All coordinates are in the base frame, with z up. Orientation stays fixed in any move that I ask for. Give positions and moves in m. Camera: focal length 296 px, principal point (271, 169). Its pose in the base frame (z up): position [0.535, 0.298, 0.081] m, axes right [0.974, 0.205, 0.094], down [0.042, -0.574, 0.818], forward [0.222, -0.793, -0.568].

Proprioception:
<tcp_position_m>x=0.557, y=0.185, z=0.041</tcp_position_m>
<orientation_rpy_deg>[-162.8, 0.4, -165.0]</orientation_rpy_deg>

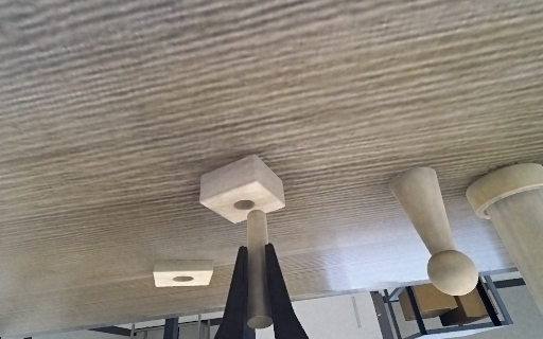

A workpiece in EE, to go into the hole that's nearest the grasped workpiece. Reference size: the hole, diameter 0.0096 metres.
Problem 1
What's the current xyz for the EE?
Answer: x=0.557, y=0.185, z=0.041
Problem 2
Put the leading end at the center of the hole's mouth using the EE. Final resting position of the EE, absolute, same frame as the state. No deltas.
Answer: x=0.552, y=0.185, z=0.036
